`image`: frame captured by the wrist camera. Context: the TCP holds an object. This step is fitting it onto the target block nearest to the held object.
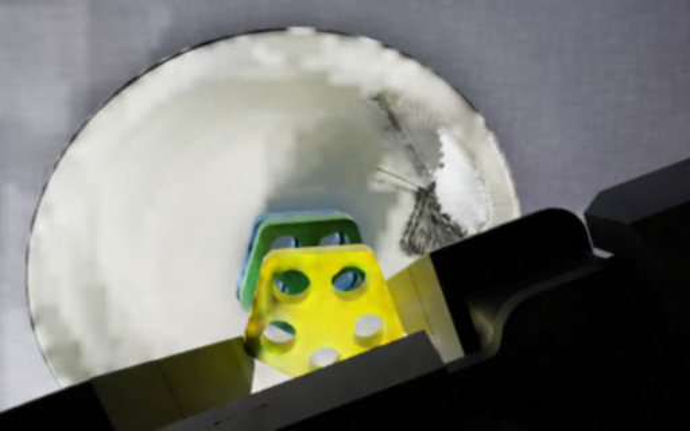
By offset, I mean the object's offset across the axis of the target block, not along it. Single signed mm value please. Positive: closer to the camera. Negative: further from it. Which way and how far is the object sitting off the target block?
-3.3
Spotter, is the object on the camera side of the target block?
No
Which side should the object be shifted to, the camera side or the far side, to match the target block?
The camera side, 3.3 mm.
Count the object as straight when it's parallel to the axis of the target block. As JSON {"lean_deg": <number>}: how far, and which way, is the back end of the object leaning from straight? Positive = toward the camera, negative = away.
{"lean_deg": 7}
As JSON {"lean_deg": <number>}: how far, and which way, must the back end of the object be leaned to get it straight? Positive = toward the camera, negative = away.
{"lean_deg": -7}
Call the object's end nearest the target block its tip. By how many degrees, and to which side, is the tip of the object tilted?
8° to the right
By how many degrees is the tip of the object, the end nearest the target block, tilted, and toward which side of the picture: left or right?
8° to the right
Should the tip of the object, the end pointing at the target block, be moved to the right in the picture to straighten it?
No
